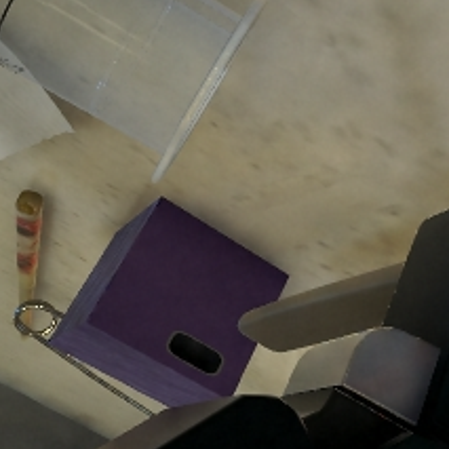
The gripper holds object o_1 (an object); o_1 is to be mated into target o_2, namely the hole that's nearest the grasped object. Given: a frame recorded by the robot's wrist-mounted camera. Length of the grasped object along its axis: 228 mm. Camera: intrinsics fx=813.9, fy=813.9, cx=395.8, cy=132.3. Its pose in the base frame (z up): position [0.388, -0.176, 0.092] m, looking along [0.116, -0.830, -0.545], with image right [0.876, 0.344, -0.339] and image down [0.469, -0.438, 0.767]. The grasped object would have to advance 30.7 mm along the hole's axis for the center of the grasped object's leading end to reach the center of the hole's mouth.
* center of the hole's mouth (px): [195, 353]
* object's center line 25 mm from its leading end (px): [303, 320]
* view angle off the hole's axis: 20.5 deg
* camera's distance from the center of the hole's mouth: 24.1 cm
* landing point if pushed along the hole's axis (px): [213, 347]
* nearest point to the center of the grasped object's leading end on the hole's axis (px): [239, 340]

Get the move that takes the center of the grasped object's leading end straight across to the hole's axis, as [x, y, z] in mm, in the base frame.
[-3.8, 0.9, 3.9]

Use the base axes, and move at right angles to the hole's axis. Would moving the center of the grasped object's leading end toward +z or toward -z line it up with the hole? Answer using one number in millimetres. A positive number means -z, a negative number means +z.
-3.9

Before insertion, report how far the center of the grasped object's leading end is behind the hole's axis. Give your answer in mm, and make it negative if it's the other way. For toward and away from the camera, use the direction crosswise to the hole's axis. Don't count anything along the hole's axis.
5.5

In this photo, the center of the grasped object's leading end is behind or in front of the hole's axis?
behind

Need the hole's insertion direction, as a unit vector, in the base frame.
[-0.24, -0.97, 0.00]

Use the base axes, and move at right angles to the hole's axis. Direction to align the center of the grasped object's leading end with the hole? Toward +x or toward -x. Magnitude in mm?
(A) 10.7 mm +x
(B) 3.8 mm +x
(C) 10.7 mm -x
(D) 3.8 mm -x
D

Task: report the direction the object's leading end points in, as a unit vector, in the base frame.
[-0.23, -0.97, 0.00]

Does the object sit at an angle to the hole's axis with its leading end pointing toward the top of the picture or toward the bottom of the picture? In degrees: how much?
0.2 deg down
